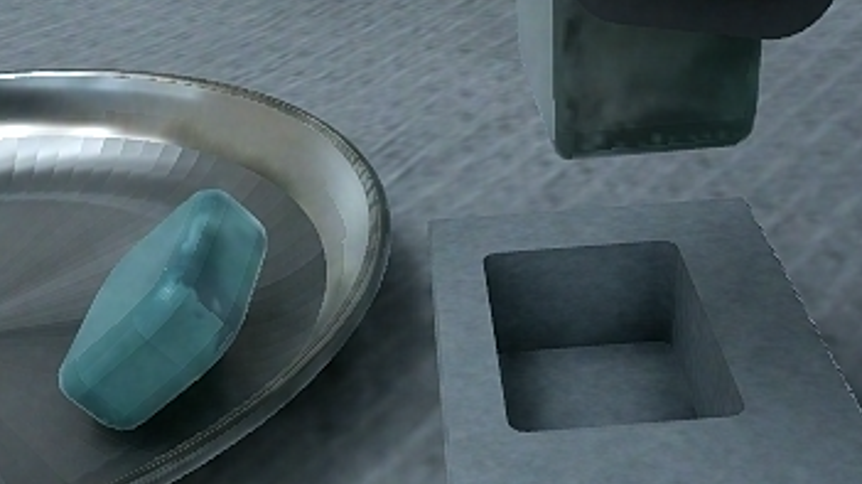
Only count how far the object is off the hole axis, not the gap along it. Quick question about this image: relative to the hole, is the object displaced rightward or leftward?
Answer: It's displaced rightward.
